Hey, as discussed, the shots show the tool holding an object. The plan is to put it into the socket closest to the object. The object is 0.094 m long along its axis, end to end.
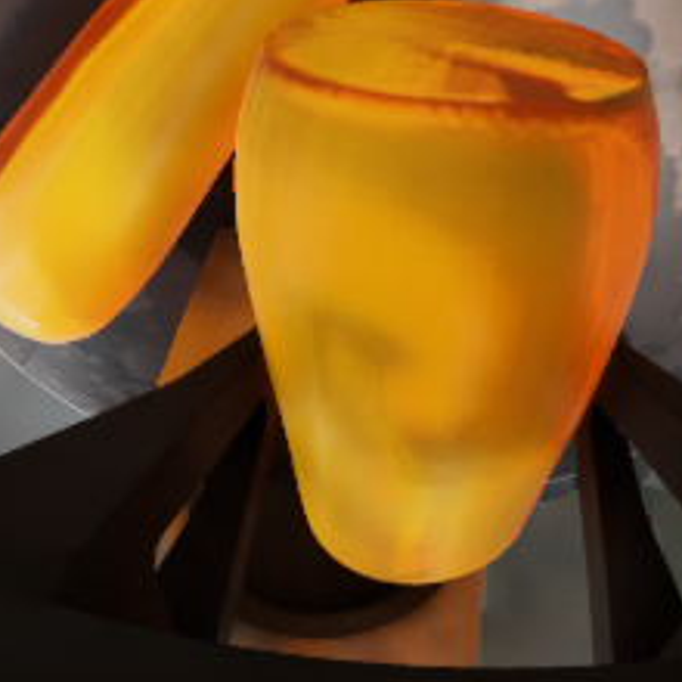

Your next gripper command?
Swing the object's rear end 11° towards the camera, pivoting on its leading end. Move the object 19.3 mm left and 1.0 mm away from the camera. Then slide it straight in.
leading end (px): [417, 498]
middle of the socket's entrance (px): [326, 517]
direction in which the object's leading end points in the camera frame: [-0.04, 0.87, 0.49]
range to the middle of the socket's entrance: 15.7 cm
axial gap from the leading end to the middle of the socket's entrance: 12.4 mm
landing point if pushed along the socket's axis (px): [415, 520]
